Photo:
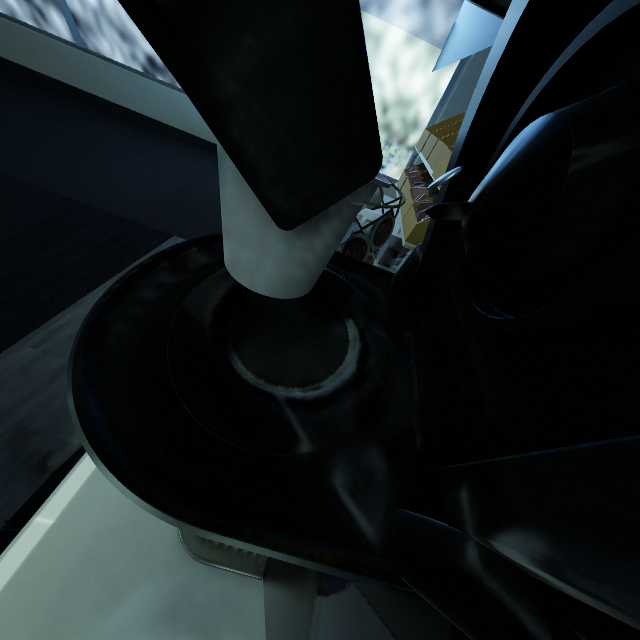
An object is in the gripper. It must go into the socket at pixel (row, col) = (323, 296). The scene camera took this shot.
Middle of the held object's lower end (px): (273, 269)
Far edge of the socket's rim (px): (300, 277)
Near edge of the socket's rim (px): (288, 395)
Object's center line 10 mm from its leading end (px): (278, 248)
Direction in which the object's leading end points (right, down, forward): [-0.39, 0.64, 0.67]
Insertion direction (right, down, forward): [-0.26, 0.57, 0.78]
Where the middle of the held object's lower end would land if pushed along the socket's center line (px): (272, 281)
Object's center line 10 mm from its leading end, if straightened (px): (274, 248)
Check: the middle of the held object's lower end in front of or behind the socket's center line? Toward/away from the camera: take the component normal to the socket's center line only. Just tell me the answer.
Behind
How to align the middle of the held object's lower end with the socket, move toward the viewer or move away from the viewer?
Toward
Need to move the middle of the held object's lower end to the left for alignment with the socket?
No
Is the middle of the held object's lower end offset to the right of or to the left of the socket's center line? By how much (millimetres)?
12.7 mm left
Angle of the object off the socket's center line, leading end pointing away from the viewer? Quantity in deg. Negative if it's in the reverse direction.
-7
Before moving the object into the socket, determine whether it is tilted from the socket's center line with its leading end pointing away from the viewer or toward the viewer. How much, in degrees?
7 degrees toward
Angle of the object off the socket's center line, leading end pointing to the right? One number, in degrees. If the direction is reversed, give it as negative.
-8
